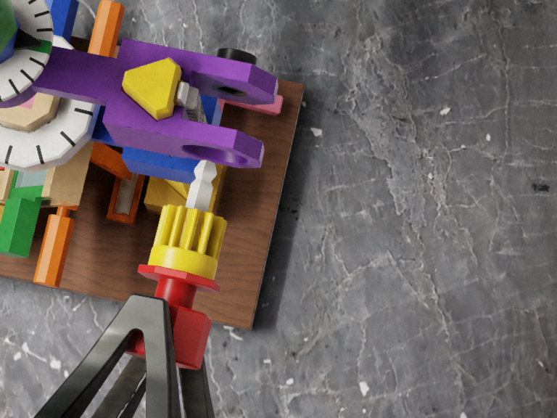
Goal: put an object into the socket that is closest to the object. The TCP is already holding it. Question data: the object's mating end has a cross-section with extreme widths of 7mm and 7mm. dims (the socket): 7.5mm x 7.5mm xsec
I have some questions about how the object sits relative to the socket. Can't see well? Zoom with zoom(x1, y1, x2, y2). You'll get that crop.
zoom(120, 0, 340, 220)
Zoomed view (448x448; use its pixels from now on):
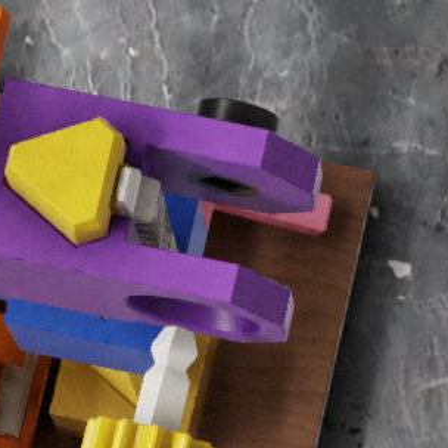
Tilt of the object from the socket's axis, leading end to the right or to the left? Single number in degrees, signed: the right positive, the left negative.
1.3
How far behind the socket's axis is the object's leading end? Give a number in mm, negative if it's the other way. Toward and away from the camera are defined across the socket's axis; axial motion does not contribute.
-6.9
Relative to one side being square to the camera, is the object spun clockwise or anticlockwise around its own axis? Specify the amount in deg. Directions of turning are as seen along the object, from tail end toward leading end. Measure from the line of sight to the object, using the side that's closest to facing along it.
30.7 degrees clockwise
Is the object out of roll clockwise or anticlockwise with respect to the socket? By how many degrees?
6.0 degrees clockwise
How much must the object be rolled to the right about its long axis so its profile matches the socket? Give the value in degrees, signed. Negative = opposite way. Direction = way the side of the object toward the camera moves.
-6.0
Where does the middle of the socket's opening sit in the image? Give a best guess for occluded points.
(223, 184)
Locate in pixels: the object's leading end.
(179, 328)
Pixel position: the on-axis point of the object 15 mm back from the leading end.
(162, 400)
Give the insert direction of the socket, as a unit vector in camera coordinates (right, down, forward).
[0.21, -0.96, 0.16]
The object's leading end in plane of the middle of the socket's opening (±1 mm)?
No
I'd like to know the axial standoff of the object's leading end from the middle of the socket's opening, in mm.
32.5
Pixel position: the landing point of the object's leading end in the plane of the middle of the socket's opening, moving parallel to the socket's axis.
(213, 174)
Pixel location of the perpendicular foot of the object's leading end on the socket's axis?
(189, 337)
